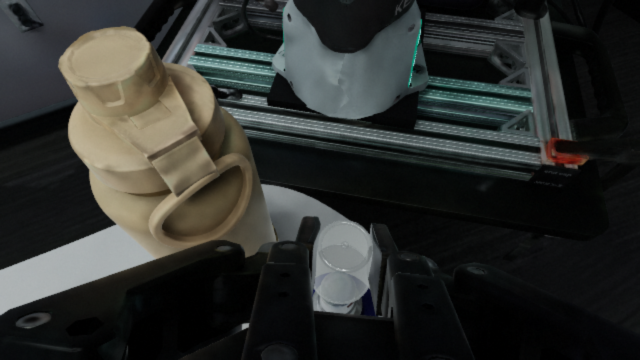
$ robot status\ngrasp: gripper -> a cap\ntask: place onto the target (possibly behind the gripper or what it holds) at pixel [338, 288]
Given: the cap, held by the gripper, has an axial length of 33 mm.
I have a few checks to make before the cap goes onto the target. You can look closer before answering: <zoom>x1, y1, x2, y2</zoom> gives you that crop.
<zoom>290, 210, 410, 330</zoom>
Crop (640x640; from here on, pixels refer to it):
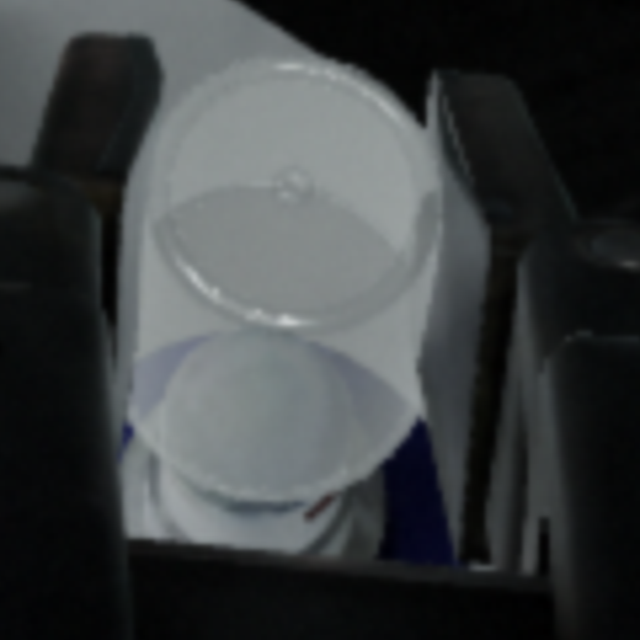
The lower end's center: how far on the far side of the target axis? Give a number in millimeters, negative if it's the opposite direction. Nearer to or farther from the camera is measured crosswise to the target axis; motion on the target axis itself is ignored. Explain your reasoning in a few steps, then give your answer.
Lower end at (269, 335), target at (257, 419)
Gap along the axis ≈ 18.3 mm
Pushed straight on, it lands at (261, 398)
Its miss has a component of 21.0 px away from the camera
Scale that way ≈ 10.99 px/mm
Offset = 21.0 / 10.99 = 1.9 mm
Answer: 1.9
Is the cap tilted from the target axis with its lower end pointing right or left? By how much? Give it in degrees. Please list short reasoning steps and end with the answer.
Lower end at (269, 335)
30 mm back along its center line: (290, 202)
If it were straight, that would be at (284, 202)
The difference has a component of 6.6 px right
At about 14.23 px/mm, that's 6.6 / 14.23 = 0.5 mm
Its tail end leans asin(0.5 / 30) = 1° that way, so its lower end points left
Answer: 1° left
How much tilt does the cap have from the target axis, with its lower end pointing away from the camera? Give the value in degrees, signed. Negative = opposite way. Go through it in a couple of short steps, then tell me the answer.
If it were straight, the cap would be seen about 18° from end-on
It's seen about 18° from end-on
Its tail end leans 18 - 18 = 0°
Answer: 0
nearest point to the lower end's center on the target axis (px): (264, 357)
